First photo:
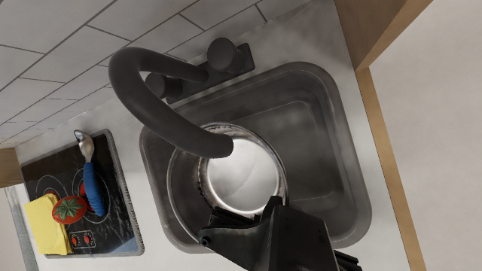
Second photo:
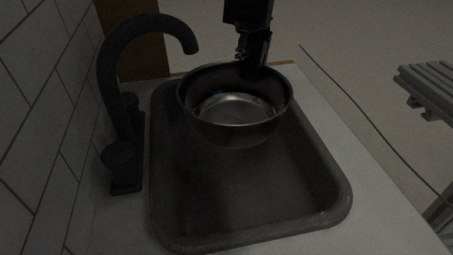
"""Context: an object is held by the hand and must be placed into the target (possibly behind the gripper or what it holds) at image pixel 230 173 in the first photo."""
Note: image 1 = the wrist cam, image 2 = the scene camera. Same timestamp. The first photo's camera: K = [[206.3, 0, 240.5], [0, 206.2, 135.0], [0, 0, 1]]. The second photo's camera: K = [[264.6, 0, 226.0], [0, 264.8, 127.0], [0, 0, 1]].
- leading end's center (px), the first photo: [240, 175]
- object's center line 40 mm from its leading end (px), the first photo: [224, 188]
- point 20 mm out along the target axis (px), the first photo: [221, 179]
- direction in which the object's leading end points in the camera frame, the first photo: [0.37, -0.10, 0.92]
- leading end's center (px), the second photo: [234, 122]
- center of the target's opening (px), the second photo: [232, 129]
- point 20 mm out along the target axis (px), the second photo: [232, 115]
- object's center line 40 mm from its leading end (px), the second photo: [234, 93]
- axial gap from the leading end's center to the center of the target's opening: 0.3 mm
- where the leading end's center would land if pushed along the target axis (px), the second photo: [234, 122]
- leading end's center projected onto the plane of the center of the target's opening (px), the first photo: [240, 175]
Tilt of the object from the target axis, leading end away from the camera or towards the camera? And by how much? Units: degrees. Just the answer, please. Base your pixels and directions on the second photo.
0°
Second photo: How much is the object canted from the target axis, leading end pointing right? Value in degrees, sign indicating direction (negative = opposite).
0
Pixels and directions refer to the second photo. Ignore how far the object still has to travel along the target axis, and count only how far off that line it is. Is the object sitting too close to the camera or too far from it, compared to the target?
Too far
